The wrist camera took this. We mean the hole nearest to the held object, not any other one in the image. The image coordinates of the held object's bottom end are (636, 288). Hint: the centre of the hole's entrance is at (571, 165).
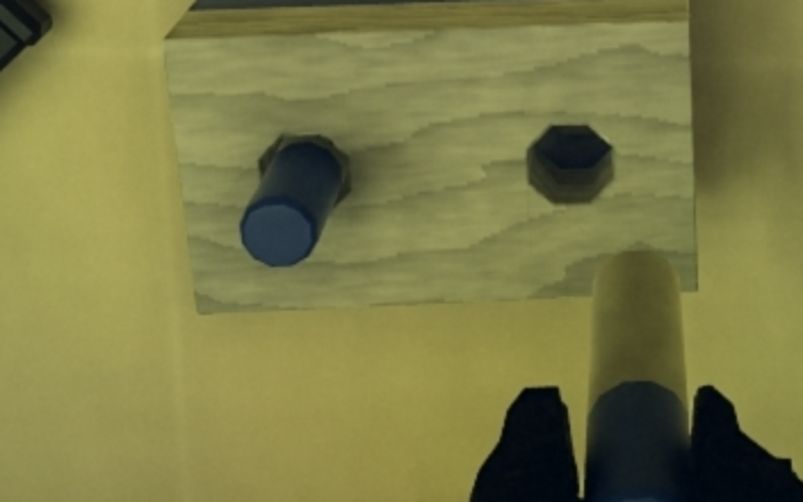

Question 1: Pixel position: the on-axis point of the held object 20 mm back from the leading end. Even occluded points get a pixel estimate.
(637, 386)
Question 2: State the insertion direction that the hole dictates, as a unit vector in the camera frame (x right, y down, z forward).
[-0.07, -0.30, 0.95]
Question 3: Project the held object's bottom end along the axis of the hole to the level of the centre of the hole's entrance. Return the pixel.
(637, 148)
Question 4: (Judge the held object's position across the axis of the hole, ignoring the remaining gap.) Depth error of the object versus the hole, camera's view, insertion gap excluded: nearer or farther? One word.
nearer
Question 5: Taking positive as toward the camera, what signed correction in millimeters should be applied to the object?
-3 mm
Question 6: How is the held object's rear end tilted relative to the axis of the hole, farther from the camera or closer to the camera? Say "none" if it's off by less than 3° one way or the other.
none
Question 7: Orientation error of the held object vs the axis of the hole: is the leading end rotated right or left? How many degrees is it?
0°
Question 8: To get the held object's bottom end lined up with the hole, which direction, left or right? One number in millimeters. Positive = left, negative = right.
8
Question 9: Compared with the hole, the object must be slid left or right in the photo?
Left
